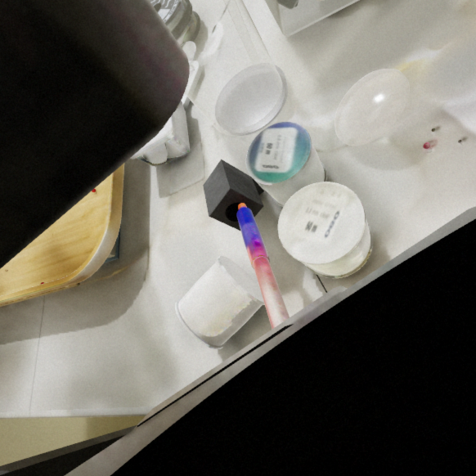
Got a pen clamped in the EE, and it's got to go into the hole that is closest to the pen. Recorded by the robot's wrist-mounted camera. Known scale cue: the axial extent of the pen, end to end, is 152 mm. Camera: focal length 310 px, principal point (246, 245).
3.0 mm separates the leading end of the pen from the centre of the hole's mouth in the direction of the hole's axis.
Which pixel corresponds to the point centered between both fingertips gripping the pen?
(310, 415)
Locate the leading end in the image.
(241, 205)
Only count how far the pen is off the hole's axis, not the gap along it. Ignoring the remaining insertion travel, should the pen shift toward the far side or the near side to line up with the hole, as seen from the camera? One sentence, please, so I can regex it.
It should shift toward the far side.
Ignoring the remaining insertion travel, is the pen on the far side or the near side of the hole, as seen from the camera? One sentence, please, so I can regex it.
It is on the near side.
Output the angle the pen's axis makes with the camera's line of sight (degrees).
28
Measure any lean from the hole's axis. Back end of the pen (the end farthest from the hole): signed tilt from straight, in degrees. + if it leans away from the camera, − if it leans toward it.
-8°
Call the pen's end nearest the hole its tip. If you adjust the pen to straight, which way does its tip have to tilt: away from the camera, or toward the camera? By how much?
Toward the camera, 8 degrees
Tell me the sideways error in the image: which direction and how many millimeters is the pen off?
Right, 5 mm
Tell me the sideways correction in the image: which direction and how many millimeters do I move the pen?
Left, 5 mm
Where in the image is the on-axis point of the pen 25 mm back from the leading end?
(248, 224)
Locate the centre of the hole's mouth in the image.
(236, 212)
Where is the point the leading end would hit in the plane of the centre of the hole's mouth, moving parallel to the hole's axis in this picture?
(240, 203)
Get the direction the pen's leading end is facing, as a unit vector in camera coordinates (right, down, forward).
[-0.16, -0.55, 0.82]
